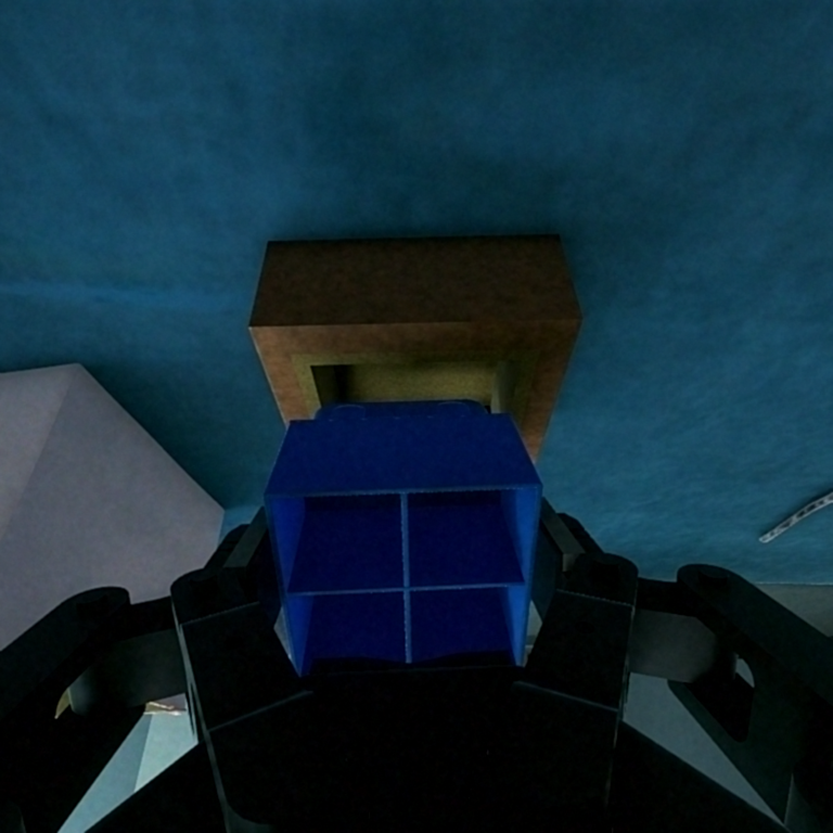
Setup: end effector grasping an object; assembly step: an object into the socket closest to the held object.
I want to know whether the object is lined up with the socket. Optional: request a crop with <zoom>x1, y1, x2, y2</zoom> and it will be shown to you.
<zoom>110, 240, 610, 740</zoom>
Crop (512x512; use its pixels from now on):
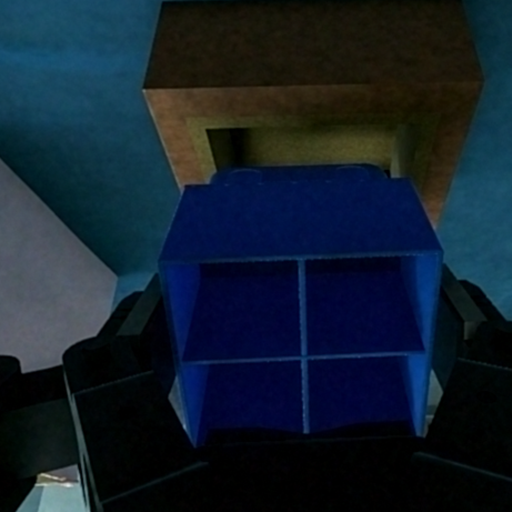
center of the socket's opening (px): [315, 187]
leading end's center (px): [300, 243]
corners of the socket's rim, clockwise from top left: [205, 128], [422, 123], [398, 232], [234, 236]
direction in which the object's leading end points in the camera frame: [-0.05, -0.44, 0.90]
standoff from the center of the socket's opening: 23 mm
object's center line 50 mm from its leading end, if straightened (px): [300, 398]
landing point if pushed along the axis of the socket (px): [299, 186]
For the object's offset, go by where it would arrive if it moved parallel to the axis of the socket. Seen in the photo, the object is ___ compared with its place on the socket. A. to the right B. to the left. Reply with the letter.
B
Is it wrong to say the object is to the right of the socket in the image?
Yes
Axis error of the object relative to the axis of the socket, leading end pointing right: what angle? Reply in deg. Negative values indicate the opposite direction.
-2
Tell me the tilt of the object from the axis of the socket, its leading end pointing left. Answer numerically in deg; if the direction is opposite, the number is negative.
2
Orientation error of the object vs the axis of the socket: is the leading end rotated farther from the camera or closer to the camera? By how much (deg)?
farther, 28 deg
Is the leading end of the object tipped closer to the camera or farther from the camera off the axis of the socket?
farther
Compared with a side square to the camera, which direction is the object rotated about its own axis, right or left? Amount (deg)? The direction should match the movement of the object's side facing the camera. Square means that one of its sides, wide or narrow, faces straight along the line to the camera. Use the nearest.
right, 1 deg
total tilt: 28 deg
